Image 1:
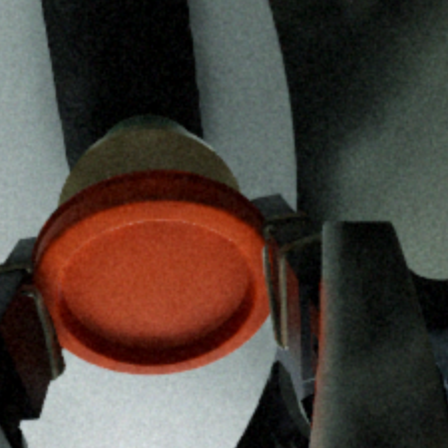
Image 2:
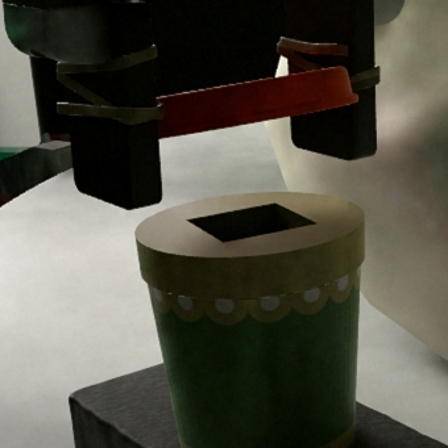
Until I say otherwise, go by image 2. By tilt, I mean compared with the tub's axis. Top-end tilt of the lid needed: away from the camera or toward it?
The top end needs tilting 10° toward the camera.
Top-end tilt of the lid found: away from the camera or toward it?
The top end is tilted 10° away from the camera.
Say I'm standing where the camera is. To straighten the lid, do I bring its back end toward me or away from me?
Toward
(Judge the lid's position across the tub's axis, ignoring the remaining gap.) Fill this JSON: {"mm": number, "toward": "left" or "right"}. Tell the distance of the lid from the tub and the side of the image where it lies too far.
{"mm": 2, "toward": "left"}
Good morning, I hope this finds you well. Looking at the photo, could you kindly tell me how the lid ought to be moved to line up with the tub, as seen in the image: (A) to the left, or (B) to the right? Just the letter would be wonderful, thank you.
B
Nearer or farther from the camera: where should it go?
nearer
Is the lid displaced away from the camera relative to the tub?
Yes
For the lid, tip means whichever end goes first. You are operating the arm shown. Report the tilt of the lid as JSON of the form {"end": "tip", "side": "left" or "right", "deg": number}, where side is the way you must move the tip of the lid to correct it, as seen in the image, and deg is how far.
{"end": "tip", "side": "left", "deg": 5}
